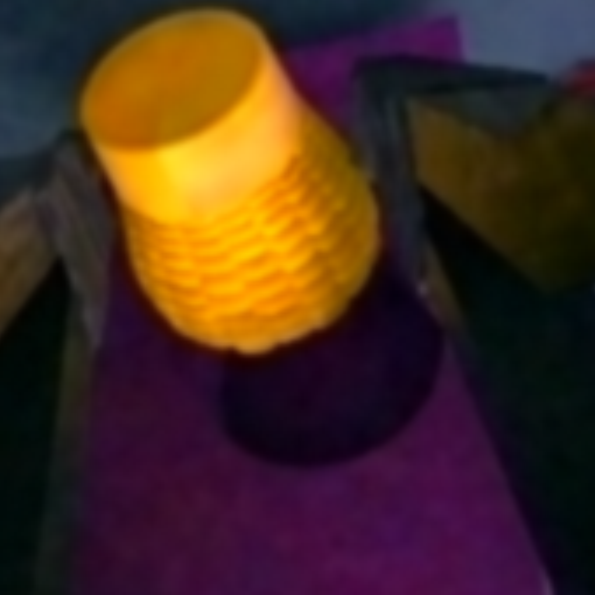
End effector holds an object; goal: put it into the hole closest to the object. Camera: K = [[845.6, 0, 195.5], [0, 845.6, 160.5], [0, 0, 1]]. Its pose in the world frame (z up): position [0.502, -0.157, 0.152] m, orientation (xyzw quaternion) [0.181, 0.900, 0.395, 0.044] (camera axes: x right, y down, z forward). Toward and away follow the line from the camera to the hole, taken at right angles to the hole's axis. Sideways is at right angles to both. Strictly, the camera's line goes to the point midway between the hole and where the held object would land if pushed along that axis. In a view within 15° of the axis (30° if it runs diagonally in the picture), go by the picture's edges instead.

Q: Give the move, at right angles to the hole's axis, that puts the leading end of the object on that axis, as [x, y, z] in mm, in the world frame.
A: [-2.8, 0.0, 10.2]
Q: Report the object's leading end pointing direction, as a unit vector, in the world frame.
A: [0.00, 1.00, 0.02]
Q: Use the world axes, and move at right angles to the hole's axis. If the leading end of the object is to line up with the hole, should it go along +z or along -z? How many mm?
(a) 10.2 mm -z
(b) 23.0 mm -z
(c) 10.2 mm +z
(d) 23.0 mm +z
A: c
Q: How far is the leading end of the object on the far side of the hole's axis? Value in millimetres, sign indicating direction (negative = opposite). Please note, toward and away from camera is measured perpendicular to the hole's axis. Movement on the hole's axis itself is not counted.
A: 10.6
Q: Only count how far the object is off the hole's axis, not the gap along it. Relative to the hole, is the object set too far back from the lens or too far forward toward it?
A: Too far back from the lens, 10.6 mm.
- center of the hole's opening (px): (313, 341)
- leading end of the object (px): (263, 248)
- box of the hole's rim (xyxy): [196, 236, 443, 467]
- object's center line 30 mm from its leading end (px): (196, 123)
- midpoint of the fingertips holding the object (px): (224, 133)
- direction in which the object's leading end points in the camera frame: [0.36, 0.64, 0.68]
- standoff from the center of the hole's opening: 14.0 mm
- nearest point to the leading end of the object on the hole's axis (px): (289, 297)
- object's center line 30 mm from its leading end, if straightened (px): (196, 126)
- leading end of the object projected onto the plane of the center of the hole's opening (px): (288, 293)
